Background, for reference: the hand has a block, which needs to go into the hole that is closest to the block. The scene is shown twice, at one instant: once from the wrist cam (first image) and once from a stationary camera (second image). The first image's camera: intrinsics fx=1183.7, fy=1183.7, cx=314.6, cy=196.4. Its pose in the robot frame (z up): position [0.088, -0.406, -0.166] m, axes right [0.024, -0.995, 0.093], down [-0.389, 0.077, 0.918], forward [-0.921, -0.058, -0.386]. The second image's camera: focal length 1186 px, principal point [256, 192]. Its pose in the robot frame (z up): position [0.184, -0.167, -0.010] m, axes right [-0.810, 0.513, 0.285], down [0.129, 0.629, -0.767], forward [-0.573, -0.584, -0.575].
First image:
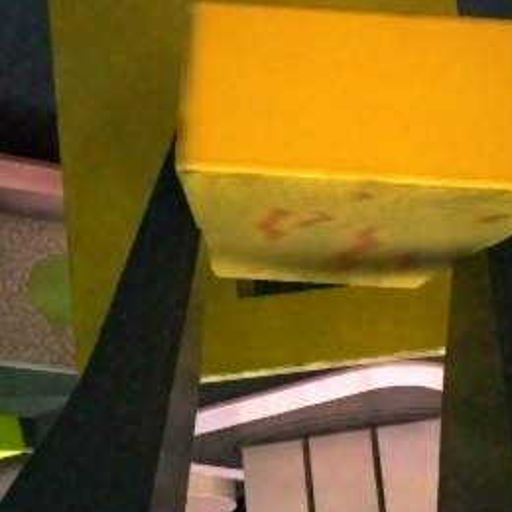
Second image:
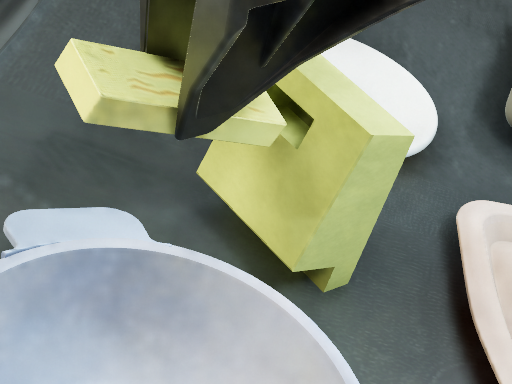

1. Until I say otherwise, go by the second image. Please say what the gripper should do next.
Tilt the block's rear end 5.3° toward the bottom of the picture and 5.2° to the near side, pivoting on its leading end. Turn it 9.7° counterclockwise, as seen from its rear end. Move the block 2 mm to the far side. Then slide it straight in.
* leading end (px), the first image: [317, 239]
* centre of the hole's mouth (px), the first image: [332, 240]
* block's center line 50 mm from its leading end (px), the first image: [351, 169]
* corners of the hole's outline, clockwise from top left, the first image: [228, 206], [426, 181], [438, 274], [237, 299]
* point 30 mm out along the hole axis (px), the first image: [315, 204]
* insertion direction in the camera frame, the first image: [0.07, 0.16, 0.98]
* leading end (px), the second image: [262, 110]
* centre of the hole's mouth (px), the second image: [281, 112]
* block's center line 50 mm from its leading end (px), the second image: [146, 91]
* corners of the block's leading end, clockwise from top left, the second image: [255, 73], [288, 125], [270, 148], [238, 96]
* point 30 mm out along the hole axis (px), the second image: [221, 110]
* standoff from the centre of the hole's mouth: 12 mm
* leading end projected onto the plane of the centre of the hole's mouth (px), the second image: [285, 111]
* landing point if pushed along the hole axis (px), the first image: [324, 250]

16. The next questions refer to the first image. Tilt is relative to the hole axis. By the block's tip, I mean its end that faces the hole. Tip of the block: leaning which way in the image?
Left

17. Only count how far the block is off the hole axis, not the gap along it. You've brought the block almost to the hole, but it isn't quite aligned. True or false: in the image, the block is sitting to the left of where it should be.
True
